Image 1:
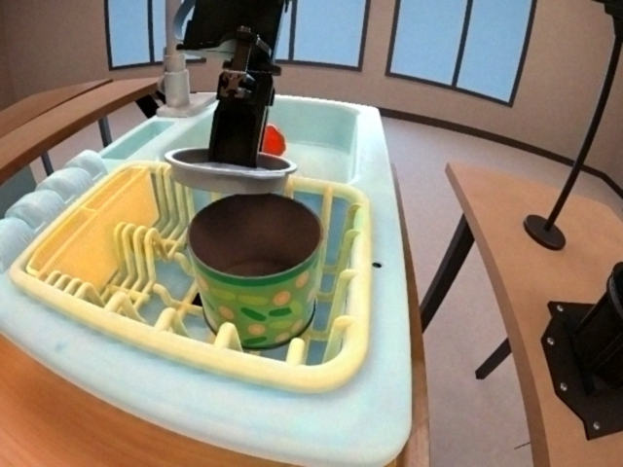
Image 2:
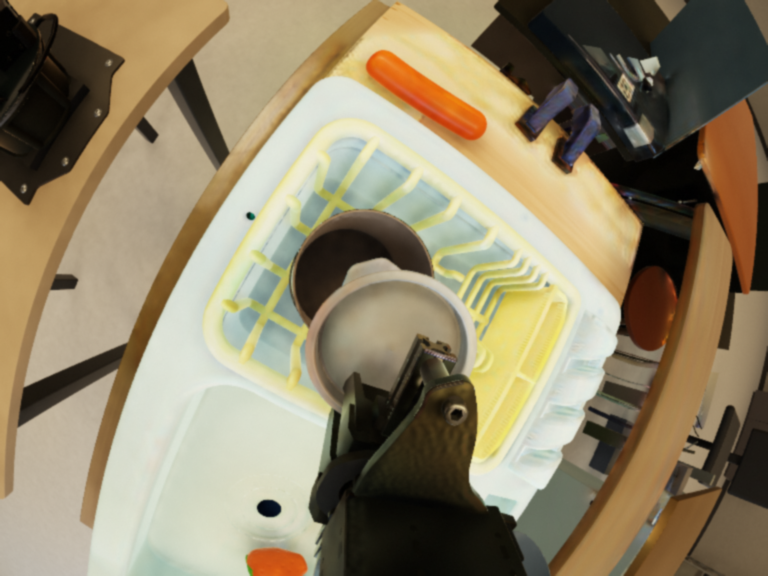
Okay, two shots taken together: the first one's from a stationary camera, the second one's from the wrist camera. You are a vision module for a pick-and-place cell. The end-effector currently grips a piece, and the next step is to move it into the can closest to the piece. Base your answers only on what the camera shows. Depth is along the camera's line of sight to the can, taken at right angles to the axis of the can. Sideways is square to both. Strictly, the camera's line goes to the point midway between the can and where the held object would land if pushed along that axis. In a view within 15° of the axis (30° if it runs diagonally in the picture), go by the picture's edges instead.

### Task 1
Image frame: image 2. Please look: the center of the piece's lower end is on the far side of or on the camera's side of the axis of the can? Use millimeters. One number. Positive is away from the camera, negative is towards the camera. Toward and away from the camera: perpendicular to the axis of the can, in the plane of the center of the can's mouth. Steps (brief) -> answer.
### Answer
Image 2: leading end at [390, 346], can at [366, 282]
Image 1: leading end at [229, 177], can at [254, 228]
Let g be the gap along the axis, d the offset away from image 2's camera, and s the offset downward in image 2
s ≈ 21.6 mm
In image 2 it looks 10.2 mm out along the axis: 0.23 g + 0.92 d - 0.32 s = 10.2
In image 1 it looks 25.8 mm out along the axis: 0.79 g + 0.09 d + 0.61 s = 25.8
Solving: g = 14.3 mm, d = 15.0 mm
=> +15.0

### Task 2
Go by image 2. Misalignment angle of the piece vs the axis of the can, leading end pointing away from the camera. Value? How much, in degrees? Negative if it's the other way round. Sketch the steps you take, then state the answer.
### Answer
Leading end at [390, 346]
10 mm back along its center line: [393, 357]
If it were straight, that would be at [398, 351]
The difference has a component of 2.5 px towards the camera
At about 2.5 px/mm, that's 2.5 / 2.5 = 1.0 mm
Its tail end leans asin(1.0 / 10) = 6° that way, so its leading end points away from the camera
=> +6

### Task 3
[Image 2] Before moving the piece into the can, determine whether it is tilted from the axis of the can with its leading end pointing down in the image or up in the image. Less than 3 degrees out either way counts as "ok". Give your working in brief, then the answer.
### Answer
Leading end at [390, 346]
10 mm back along its center line: [393, 357]
If it were straight, that would be at [398, 351]
The difference has a component of 7.7 px down in the image
At about 2.66 px/mm, that's 7.7 / 2.66 = 2.9 mm
Its tail end leans asin(2.9 / 10) = 17° that way, so its leading end points up in the image
=> Up

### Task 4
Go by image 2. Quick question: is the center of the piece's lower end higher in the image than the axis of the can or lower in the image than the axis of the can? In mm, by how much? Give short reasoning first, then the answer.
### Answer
Leading end at [390, 346], can at [366, 282]
Gap along the axis ≈ 14.2 mm
Pushed straight in, it lands at [381, 340]
Its miss has a component of 49.8 px down in the image
Scale that way ≈ 2.3 px/mm
Offset = 49.8 / 2.3 = 21.7 mm
=> 21.7 mm lower
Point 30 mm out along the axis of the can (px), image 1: [252, 170]
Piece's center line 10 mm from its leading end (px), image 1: [231, 157]
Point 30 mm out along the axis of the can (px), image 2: [386, 282]
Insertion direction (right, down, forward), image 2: [-0.28, -0.02, 0.96]
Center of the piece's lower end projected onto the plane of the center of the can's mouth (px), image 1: [231, 201]

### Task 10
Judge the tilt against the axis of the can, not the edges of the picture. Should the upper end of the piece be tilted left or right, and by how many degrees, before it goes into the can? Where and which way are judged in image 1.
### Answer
Left, 9 degrees

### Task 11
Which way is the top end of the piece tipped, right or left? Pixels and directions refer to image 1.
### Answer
It's tipped right.
